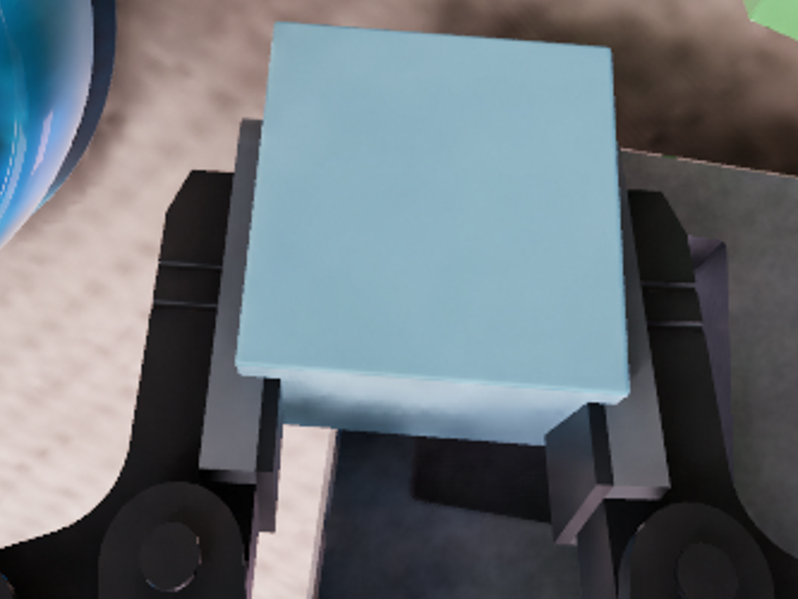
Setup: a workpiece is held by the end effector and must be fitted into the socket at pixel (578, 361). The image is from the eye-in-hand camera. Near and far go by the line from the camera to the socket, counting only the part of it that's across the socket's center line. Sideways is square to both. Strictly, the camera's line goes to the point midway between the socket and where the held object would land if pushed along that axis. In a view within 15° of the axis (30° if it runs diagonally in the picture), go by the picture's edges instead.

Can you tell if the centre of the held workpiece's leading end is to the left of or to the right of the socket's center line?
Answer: Left

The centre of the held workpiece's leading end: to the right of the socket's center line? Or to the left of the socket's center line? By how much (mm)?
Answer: 22 mm left

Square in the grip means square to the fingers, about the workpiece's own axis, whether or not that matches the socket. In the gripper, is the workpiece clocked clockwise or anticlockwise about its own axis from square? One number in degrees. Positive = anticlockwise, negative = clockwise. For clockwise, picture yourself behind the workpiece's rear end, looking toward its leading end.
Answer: -2

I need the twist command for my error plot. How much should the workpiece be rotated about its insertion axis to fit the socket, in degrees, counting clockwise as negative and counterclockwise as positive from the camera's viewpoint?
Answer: -5°

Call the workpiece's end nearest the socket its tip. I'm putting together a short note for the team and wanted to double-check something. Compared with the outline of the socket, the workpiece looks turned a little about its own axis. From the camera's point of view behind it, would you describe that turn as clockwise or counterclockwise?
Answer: Counterclockwise

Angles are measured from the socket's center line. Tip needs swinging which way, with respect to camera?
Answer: Toward the camera.

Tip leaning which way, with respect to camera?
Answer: Away from the camera.
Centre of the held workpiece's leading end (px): [411, 283]
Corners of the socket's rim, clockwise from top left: [442, 194], [727, 241], [736, 556], [408, 499]
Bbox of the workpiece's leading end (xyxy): [252, 138, 557, 447]
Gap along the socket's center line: 4 mm
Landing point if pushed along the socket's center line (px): [408, 291]
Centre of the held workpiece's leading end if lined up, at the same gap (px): [585, 355]
